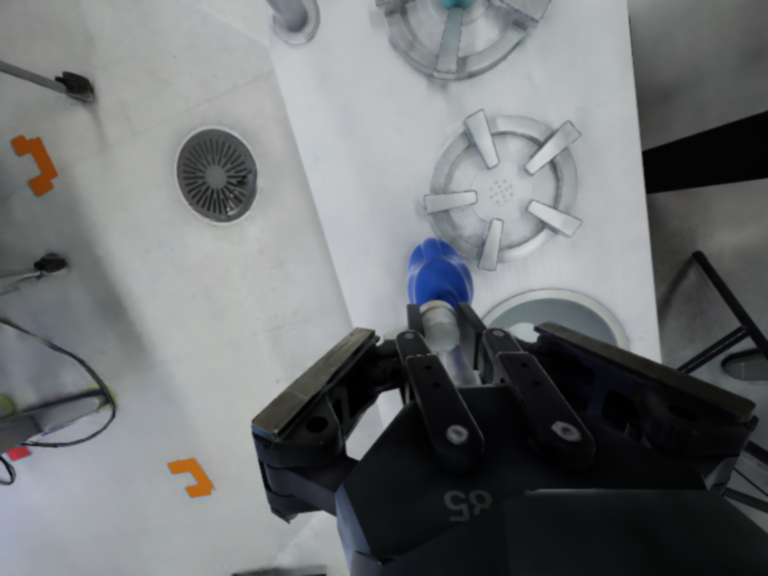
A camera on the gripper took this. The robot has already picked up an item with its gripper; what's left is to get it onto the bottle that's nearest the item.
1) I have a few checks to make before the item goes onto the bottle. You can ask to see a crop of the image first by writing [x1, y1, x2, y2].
[370, 280, 470, 380]
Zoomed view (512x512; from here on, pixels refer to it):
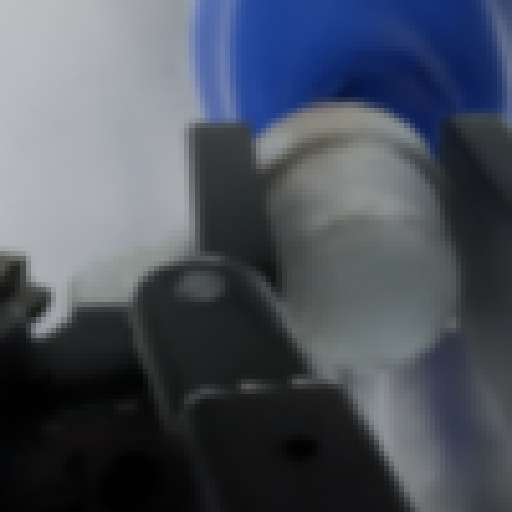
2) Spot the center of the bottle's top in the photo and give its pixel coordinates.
(382, 133)
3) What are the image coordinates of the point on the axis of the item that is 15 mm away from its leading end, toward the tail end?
(355, 255)
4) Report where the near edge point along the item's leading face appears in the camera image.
(313, 103)
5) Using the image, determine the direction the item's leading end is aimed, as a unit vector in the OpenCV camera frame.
[0.02, -0.32, 0.95]
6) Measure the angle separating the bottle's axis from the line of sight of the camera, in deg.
17
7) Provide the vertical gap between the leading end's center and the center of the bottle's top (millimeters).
19.3
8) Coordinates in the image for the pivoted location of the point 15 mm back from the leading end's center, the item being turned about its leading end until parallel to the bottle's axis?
(342, 242)
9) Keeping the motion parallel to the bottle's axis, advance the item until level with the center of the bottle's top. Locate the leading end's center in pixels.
(327, 150)
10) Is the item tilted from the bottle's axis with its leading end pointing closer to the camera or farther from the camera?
Closer
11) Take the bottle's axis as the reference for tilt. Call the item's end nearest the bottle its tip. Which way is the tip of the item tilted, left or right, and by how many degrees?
Left, 4 degrees
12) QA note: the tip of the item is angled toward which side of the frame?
Left
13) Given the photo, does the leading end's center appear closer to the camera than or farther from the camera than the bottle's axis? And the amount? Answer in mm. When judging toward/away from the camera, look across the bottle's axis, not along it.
0.7 mm farther
